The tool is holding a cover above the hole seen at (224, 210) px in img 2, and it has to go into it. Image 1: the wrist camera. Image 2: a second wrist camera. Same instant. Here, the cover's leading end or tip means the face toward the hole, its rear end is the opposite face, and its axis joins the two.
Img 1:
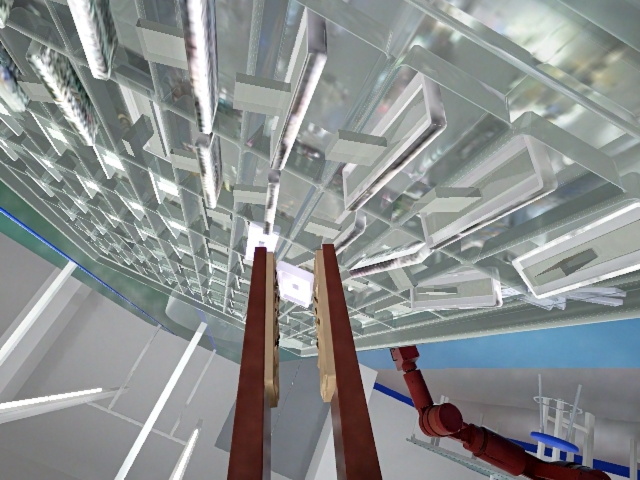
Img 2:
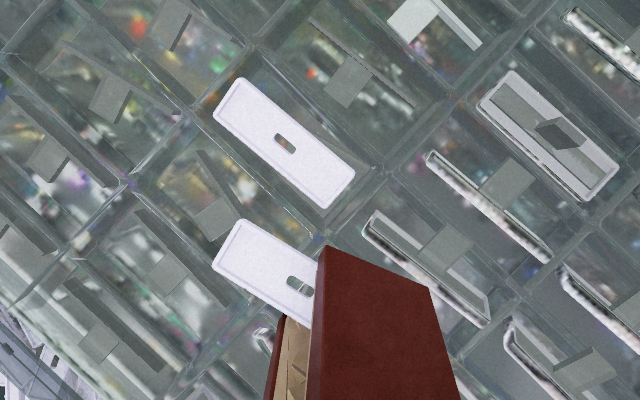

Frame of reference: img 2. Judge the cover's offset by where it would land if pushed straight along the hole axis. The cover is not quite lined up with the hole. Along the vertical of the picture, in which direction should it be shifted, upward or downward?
Upward

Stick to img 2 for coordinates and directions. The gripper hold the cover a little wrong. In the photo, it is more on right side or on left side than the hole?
Right side

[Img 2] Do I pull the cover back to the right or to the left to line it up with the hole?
left

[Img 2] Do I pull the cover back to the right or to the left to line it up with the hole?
left

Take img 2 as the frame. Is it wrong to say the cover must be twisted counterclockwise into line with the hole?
Yes
